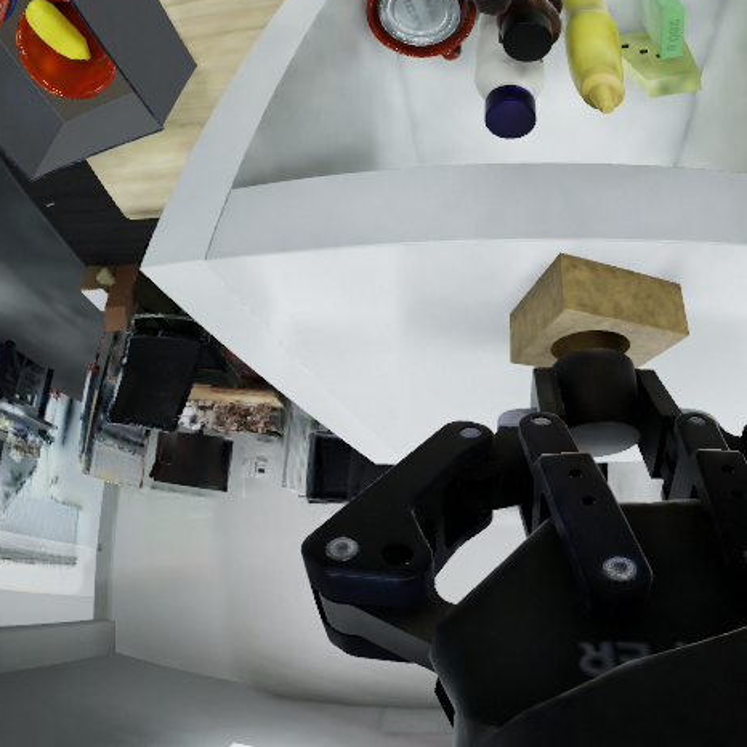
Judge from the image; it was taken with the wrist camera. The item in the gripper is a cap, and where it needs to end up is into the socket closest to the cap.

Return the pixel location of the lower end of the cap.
[591, 372]
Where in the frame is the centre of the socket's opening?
[590, 348]
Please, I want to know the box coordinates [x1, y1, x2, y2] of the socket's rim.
[550, 330, 630, 364]
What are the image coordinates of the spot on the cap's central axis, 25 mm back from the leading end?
[597, 437]
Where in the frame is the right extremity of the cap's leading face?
[634, 368]
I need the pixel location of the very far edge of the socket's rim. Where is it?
[591, 363]
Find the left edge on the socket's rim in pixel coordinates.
[549, 351]
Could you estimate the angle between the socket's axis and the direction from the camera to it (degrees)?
66 deg
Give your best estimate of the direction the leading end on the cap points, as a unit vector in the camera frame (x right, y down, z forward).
[0.02, -0.83, 0.56]
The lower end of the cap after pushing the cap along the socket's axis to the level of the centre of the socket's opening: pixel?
[588, 332]
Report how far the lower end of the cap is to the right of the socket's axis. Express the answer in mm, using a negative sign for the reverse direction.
0
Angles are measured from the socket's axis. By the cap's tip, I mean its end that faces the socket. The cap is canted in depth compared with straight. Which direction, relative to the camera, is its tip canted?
Away from the camera
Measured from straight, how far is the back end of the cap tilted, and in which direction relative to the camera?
11°, toward the camera
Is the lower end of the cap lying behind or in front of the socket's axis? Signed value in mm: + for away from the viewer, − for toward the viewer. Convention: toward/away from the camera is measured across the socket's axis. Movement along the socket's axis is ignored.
-14
